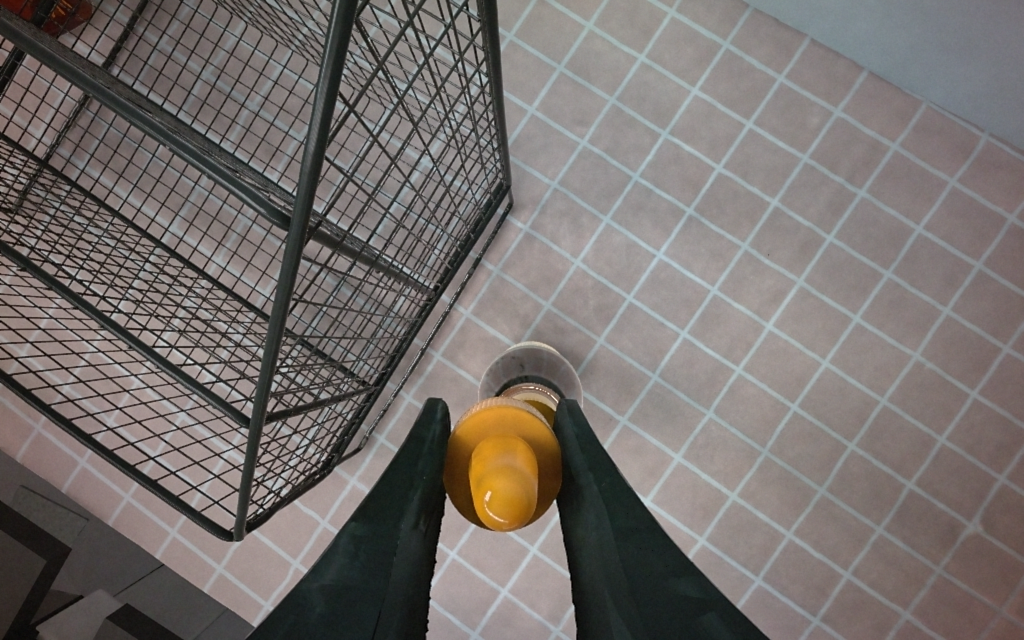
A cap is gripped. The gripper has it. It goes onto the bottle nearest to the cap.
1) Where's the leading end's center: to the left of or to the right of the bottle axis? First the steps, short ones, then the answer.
Leading end at (501, 451), bottle at (528, 436)
Gap along the axis ≈ 20.4 mm
Pushed straight on, it lands at (506, 432)
Its miss has a component of 22.6 px left
Scale that way ≈ 2.87 px/mm
Offset = 22.6 / 2.87 = 7.9 mm
So: left
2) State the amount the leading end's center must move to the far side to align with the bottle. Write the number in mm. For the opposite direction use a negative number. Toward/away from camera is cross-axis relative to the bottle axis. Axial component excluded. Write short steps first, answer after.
Leading end at (501, 451), bottle at (528, 436)
Gap along the axis ≈ 20.4 mm
Pushed straight on, it lands at (506, 432)
Its miss has a component of 0.9 px to the near side
Scale that way ≈ 2.88 px/mm
Offset = 0.9 / 2.88 = 0.3 mm
So: 0.3
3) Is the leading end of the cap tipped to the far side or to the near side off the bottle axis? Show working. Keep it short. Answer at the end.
If it were straight, the cap would be seen about 19° from end-on
It's seen about 11° from end-on
Its tail end leans 19 - 11 = 8° to the near side, so its leading end points to the far side
So: far side
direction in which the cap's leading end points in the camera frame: [-0.04, 0.14, 0.99]
